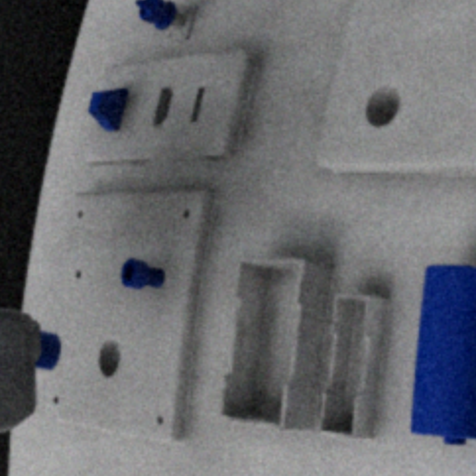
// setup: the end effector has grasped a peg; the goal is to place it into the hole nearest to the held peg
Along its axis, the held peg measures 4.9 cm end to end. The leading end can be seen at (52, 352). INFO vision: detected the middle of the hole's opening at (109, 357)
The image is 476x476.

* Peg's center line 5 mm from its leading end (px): (44, 350)
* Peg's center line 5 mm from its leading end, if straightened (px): (44, 351)
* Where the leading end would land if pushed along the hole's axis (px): (108, 358)
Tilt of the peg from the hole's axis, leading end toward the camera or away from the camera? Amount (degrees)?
Toward, 1°
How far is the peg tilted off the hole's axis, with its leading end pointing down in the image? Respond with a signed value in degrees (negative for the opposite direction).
4
